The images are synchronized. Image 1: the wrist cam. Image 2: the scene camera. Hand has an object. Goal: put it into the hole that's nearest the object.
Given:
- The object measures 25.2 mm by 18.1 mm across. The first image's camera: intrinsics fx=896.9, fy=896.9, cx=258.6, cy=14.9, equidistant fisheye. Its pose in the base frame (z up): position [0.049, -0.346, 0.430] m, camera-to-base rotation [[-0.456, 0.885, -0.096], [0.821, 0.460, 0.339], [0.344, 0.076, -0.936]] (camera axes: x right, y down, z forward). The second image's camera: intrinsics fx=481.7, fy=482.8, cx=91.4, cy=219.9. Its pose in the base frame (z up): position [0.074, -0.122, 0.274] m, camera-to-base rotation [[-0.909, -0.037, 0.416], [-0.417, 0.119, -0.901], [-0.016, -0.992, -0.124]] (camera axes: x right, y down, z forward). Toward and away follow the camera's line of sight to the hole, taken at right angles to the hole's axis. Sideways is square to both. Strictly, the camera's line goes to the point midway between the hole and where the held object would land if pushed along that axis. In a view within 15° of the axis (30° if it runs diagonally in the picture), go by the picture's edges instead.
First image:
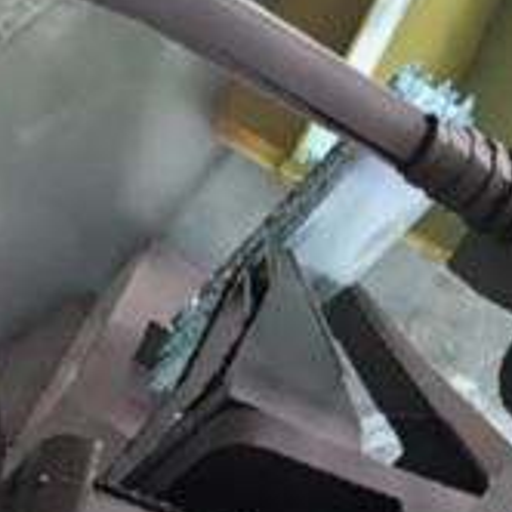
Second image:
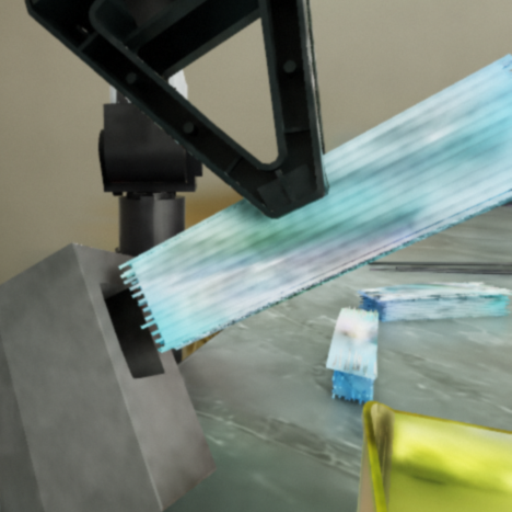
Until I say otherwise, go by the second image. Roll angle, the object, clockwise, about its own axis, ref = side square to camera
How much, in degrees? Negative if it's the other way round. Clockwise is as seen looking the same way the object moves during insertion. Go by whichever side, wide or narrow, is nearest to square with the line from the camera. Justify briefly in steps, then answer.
Across its leading end, its midline runs from (130, 269) to (164, 352)
Square to the camera, that would run from (127, 269) to (167, 351)
So it's rolled about 10° clockwise
Answer: 10
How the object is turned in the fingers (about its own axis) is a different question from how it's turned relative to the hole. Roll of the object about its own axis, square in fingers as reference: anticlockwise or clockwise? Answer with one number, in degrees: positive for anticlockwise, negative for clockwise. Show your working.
Across its leading end, its midline runs from (130, 269) to (164, 352)
Square in the fingers, that would run from (127, 269) to (167, 351)
So it's rolled about 8° clockwise
Answer: -8
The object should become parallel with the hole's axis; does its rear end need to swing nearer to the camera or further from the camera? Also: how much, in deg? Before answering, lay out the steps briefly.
If it were straight, the object would be seen about 66° from end-on
It's seen about 67° from end-on
Its rear end leans 67 - 66 = 1° further from the camera, so its leading end points nearer to the camera
Answer: 1 degree nearer
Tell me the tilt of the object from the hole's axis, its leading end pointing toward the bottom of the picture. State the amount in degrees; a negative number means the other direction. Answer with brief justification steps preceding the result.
Leading end at (146, 309)
50 mm back along its center line: (317, 226)
If it were straight, that would be at (319, 228)
The difference has a component of 3.1 px toward the top of the picture
At about 4.26 px/mm, that's 3.1 / 4.26 = 0.7 mm
Its rear end leans asin(0.7 / 50) = 1° that way, so its leading end points toward the bottom of the picture
Answer: 1
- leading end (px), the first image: (185, 370)
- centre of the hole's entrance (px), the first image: (168, 373)
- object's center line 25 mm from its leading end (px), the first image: (239, 316)
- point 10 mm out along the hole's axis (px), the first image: (188, 353)
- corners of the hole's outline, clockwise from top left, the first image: (151, 318), (214, 360), (187, 432), (117, 387)
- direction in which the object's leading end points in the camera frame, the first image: [-0.55, 0.73, 0.41]
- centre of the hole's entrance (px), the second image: (132, 328)
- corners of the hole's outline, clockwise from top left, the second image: (97, 282), (132, 286), (165, 373), (131, 380)
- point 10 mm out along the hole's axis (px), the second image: (161, 315)
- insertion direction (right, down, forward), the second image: [-0.78, 0.47, 0.42]
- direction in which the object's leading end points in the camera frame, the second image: [-0.78, 0.48, 0.40]
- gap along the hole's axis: 7.2 mm
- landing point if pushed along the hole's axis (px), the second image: (126, 319)
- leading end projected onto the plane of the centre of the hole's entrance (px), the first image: (171, 384)
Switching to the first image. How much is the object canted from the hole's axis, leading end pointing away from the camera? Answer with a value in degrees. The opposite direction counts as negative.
1
